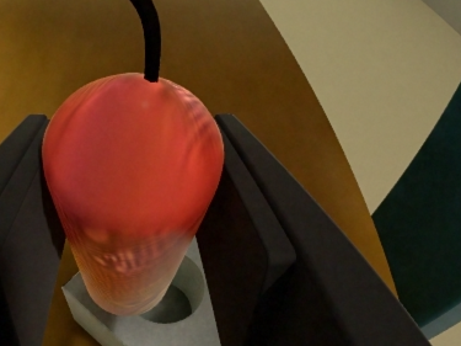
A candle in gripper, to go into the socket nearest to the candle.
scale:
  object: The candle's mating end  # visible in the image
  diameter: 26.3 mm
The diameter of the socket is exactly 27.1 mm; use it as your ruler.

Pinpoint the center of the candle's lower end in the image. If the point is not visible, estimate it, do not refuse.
(127, 275)
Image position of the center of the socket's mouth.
(163, 284)
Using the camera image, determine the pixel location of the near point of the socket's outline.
(160, 323)
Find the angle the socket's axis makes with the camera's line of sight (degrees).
23.7°
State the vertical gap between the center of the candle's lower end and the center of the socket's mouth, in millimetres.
6 mm
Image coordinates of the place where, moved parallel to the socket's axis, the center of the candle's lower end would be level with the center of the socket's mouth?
(126, 283)
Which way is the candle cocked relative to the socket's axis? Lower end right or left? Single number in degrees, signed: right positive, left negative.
-1.4
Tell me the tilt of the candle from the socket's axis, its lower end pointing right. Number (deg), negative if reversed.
-1.4
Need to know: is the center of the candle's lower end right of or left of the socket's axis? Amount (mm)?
Left, 12 mm
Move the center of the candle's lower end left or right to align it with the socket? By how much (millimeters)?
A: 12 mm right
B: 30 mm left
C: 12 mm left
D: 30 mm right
A
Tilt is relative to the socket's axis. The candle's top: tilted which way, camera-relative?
Toward the camera.
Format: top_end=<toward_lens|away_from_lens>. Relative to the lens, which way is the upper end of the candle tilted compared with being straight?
top_end=toward_lens
